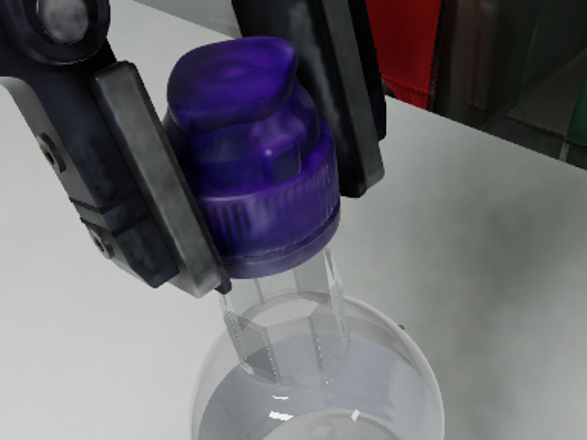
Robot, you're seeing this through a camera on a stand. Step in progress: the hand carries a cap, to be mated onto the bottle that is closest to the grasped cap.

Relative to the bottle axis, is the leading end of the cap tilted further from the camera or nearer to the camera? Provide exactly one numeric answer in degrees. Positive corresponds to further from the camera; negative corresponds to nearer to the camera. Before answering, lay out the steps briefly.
If it were straight, the cap would be seen about 50° from end-on
It's seen about 53° from end-on
Its back end leans 53 - 50 = 3° further from the camera, so its leading end points nearer to the camera
Answer: -3

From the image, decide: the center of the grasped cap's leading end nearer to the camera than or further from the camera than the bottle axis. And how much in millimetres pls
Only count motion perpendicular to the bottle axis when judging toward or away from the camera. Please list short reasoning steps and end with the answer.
Leading end at x=254, y=220, bottle at x=277, y=280
Gap along the axis ≈ 14.9 mm
Pushed straight on, it lands at x=269, y=274
Its miss has a component of 8.0 px further from the camera
Scale that way ≈ 3.45 px/mm
Offset = 8.0 / 3.45 = 2.3 mm
Answer: further, 2.3 mm

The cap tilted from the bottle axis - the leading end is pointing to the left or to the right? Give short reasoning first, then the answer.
Leading end at x=254, y=220
20 mm back along its center line: x=235, y=123
If it were straight, that would be at x=229, y=127
The difference has a component of 6.8 px to the right
At about 6.17 px/mm, that's 6.8 / 6.17 = 1.1 mm
Its back end leans asin(1.1 / 20) = 3° that way, so its leading end points to the left
Answer: left

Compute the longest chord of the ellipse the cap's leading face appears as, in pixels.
170 px

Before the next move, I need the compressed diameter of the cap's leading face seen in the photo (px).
106 px

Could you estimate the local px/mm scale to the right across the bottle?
4.8
